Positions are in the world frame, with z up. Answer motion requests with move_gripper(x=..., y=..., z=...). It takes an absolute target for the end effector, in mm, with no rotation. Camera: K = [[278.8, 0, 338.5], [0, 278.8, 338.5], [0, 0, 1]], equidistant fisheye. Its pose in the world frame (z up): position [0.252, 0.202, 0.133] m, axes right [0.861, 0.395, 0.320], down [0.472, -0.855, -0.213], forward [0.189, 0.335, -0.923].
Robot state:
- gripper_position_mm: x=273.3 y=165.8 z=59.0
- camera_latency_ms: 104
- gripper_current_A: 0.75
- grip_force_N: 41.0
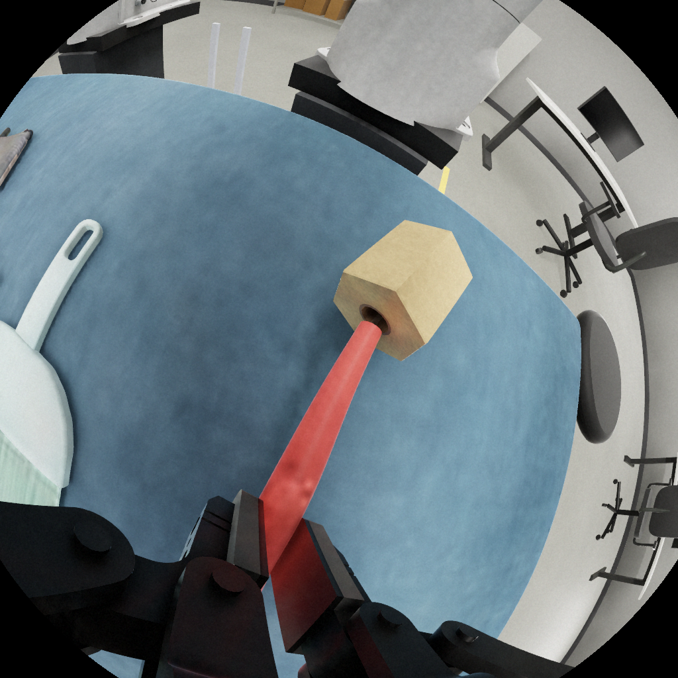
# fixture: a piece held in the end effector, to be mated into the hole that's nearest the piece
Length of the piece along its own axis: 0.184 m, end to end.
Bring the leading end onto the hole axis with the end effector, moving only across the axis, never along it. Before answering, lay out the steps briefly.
Now at x=273.3 y=165.8 z=59.0
Move by x=-0.9 y=0.3 z=0.0
x: 273.3 - 0.9 = 272.4
y: 165.8 + 0.3 = 166.1
z: 59.0 + 0.0 = 59.0
Answer: move_gripper(x=272.4, y=166.1, z=59.0)
